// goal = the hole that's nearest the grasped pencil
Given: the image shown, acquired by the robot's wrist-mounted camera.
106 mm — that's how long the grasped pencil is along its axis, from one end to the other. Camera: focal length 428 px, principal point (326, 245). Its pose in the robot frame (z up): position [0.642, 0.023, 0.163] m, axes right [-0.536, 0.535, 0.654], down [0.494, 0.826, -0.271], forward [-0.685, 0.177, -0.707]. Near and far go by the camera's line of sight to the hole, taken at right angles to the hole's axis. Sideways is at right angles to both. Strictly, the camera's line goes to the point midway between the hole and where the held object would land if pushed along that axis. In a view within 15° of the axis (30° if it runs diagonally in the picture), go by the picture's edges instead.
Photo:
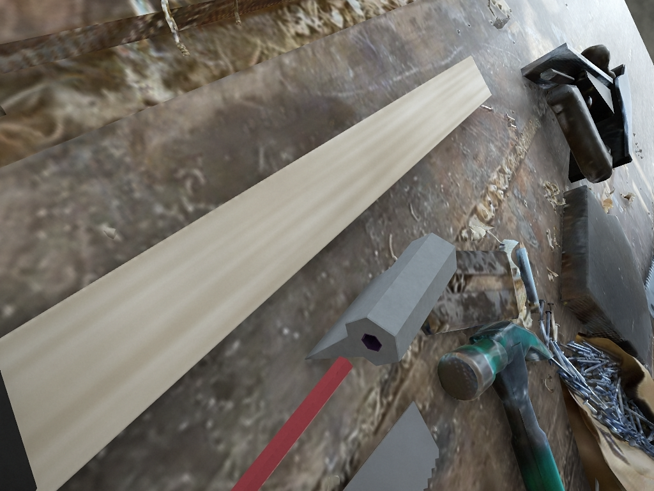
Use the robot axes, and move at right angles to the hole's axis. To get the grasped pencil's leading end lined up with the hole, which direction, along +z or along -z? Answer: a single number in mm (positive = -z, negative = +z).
-2.9
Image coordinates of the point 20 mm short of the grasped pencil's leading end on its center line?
(306, 412)
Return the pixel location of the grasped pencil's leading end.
(345, 363)
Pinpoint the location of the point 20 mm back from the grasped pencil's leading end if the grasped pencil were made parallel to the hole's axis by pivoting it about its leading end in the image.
(309, 411)
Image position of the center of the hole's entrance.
(371, 342)
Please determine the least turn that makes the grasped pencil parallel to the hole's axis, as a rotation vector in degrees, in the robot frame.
[0, -7, -2]
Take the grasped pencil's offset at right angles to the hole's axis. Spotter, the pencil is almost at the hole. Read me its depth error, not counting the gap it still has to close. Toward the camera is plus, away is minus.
-1.7 mm
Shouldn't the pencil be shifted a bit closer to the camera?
Yes
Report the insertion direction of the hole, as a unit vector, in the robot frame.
[-1.00, 0.00, 0.00]
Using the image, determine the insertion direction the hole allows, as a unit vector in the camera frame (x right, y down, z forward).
[0.54, -0.49, 0.69]
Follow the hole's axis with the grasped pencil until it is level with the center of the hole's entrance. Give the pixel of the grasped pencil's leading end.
(362, 339)
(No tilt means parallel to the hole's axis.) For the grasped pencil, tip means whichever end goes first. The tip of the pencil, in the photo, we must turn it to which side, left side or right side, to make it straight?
left
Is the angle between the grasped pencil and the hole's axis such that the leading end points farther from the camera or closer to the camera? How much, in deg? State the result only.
7° closer
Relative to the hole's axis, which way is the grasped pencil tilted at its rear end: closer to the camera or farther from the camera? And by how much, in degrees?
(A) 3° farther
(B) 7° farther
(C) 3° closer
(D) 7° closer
B
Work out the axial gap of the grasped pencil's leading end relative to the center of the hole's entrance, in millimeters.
11.5
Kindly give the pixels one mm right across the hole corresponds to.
3.1
